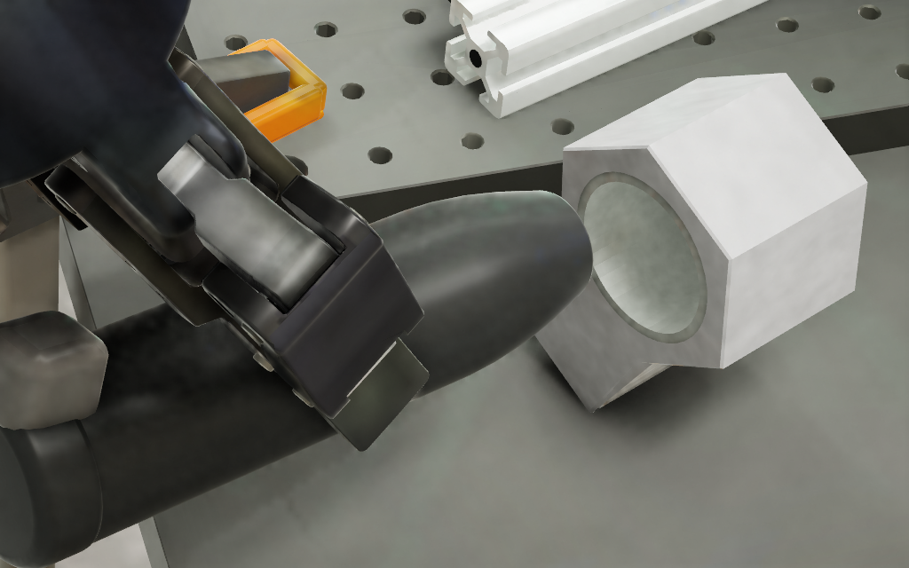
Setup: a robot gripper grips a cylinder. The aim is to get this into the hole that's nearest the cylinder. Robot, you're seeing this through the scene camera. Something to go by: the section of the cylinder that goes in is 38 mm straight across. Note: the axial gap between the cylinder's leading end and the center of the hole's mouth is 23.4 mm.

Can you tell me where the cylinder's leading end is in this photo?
(559, 241)

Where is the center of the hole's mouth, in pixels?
(640, 258)

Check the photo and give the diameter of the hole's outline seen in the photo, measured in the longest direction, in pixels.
165

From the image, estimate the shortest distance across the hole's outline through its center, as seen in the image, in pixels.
94

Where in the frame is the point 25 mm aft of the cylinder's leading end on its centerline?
(475, 277)

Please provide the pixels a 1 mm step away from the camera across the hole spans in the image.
2.4

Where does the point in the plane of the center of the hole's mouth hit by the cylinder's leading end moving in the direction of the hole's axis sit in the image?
(634, 201)

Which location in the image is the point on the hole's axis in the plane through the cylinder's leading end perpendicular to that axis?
(566, 299)

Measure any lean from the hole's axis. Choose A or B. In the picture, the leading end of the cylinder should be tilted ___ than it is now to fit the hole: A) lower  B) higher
B

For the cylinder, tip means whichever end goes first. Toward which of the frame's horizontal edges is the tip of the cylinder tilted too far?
Toward the bottom edge

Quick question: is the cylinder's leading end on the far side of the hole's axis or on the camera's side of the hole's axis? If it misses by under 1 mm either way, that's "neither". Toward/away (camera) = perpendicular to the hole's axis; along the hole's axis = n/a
camera's side

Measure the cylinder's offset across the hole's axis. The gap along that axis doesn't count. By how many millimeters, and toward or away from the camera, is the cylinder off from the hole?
9.1 mm toward the camera.

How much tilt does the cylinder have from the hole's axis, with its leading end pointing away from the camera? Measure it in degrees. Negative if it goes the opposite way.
4

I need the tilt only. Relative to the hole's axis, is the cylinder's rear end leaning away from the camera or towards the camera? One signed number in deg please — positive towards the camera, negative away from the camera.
4

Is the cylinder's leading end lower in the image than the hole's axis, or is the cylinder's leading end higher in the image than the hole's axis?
higher

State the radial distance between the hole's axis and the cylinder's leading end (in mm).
15.2
